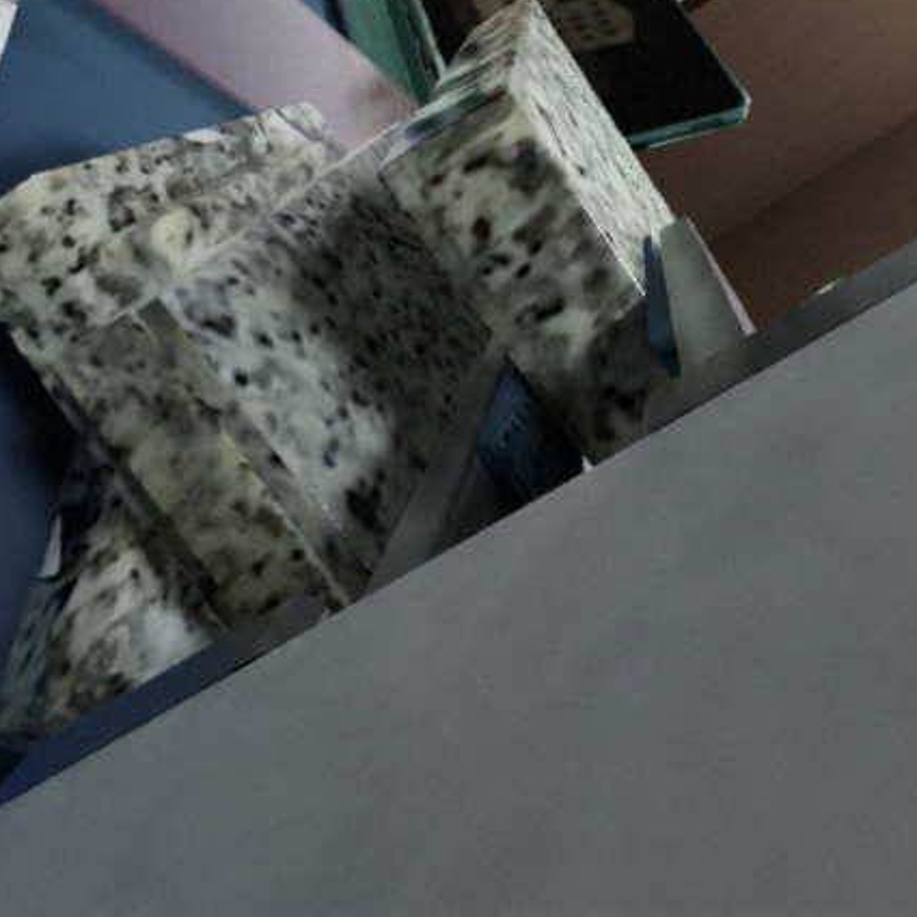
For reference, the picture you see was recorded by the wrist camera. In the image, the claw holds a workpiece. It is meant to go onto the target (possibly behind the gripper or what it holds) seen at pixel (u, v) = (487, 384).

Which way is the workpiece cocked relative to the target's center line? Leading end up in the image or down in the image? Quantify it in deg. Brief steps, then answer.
Leading end at (580, 281)
20 mm back along its center line: (657, 235)
If it were straight, that would be at (655, 234)
The difference has a component of 1.5 px down in the image
At about 4.59 px/mm, that's 1.5 / 4.59 = 0.3 mm
Its tail end leans asin(0.3 / 20) = 1° that way, so its leading end points up in the image
So: Up, 1°
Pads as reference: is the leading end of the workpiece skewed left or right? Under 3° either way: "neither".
Left
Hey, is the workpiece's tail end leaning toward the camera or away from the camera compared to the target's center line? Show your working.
If it were straight, the workpiece would be seen about 76° from end-on
It's seen about 79° from end-on
Its tail end leans 79 - 76 = 3° away from the camera, so its leading end points toward the camera
So: Away
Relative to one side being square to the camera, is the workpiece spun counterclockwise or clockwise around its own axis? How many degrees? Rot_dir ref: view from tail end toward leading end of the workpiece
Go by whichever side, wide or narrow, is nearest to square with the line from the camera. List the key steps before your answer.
Across its leading end, its midline runs from (436, 69) to (708, 469)
Square to the camera, that would run from (458, 66) to (718, 522)
So it's rolled about 23° counterclockwise
So: Counterclockwise, 23°
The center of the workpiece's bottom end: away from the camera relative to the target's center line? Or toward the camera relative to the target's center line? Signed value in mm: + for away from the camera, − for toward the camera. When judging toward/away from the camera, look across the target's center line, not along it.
5.3
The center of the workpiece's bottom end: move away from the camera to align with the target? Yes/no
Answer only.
No
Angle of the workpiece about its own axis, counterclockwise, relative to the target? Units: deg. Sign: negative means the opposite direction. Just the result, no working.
6
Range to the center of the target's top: 20.1 cm
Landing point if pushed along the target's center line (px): (476, 346)
